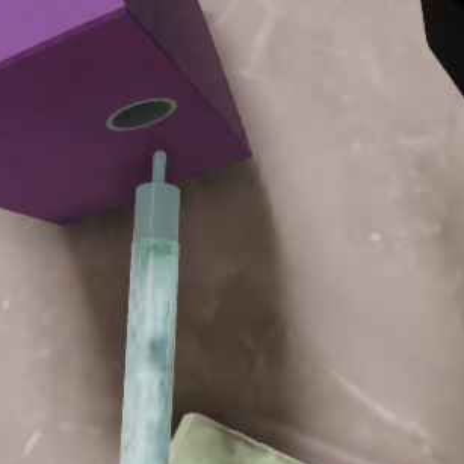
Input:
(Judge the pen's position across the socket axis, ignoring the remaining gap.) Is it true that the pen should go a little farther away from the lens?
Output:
No

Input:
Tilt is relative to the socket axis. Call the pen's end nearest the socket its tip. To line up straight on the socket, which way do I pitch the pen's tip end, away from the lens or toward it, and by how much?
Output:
Toward the lens, 8°

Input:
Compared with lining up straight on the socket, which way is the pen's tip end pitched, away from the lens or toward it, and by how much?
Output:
Away from the lens, 8°

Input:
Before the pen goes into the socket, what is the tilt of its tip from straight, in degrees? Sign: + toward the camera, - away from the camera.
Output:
-8°

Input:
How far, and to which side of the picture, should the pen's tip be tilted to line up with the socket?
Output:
18° to the left

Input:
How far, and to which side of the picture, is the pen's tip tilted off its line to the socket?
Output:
18° to the right

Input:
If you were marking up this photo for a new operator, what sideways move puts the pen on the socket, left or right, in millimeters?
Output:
Left, 1 mm

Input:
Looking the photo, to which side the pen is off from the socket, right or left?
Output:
Right
